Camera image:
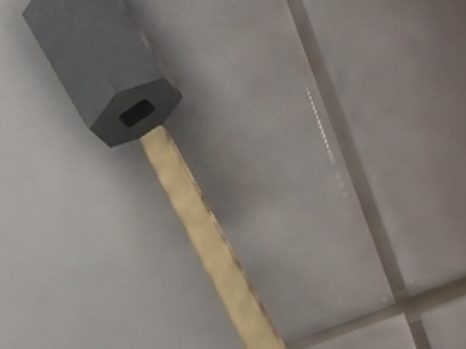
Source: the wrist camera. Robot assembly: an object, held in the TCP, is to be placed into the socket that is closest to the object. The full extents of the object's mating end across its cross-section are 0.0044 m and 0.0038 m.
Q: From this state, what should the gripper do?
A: Tilt the object's rear end 2° right and 15° farther from the camera, pivoting on its leading end. Shift the object 1.9 mm farther from the camera. Then slide it straight in.

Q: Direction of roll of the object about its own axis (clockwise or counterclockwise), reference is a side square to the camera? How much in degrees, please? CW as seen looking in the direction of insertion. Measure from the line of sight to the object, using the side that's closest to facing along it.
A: Unclear from this view: probably between 4° clockwise and 24° counterclockwise. I'd look again from closer, or from another side.
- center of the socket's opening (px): [136, 113]
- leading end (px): [155, 138]
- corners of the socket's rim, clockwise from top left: [116, 117], [145, 97], [156, 109], [128, 128]
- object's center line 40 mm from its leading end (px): [250, 319]
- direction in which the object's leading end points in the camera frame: [-0.40, -0.65, 0.65]
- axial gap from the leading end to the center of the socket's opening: 6.9 mm
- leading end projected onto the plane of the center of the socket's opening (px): [135, 106]
